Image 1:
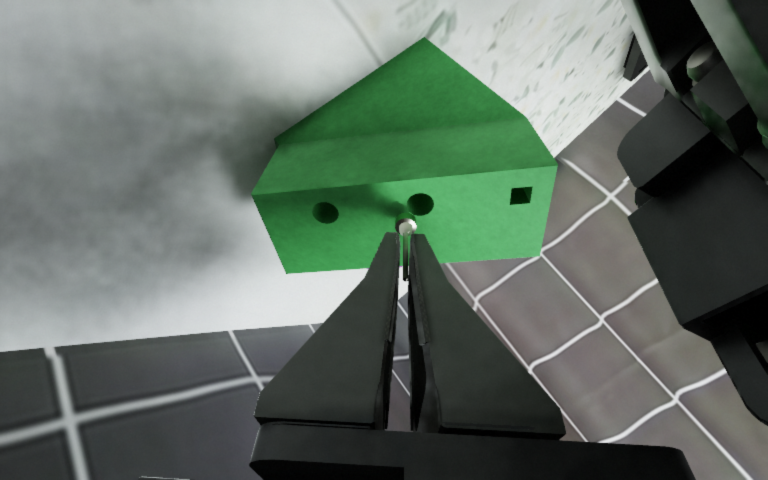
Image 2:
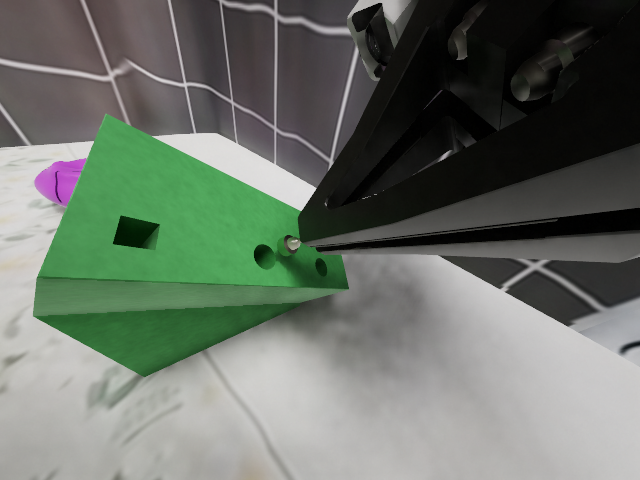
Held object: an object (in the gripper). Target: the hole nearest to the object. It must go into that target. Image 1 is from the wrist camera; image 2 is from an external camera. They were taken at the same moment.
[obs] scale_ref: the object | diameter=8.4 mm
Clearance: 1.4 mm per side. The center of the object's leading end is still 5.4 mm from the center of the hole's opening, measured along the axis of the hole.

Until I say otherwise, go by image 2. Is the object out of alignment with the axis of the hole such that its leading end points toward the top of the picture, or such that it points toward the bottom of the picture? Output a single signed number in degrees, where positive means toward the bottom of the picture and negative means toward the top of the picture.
-3
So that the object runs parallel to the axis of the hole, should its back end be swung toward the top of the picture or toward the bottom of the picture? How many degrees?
up, 3 degrees
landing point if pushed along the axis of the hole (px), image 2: [276, 251]
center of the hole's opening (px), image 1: [420, 204]
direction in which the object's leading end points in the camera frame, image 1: [0.05, -0.61, 0.79]
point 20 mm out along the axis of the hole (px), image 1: [422, 236]
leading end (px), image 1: [405, 221]
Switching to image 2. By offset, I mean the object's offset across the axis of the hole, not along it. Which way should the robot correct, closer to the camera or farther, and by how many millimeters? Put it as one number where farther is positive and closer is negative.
-7.2 mm
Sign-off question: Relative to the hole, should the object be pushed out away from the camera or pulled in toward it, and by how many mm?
In toward the camera, 7.2 mm
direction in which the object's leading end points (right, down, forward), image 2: [-0.79, 0.31, 0.52]
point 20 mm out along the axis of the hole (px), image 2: [300, 239]
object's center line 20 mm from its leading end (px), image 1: [405, 253]
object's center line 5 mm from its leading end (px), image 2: [292, 243]
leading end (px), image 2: [284, 247]
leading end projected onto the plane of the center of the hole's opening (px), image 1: [405, 213]
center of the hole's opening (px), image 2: [265, 256]
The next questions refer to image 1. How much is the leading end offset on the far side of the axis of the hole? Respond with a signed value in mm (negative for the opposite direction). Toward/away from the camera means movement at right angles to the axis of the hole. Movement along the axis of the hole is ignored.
+4.0
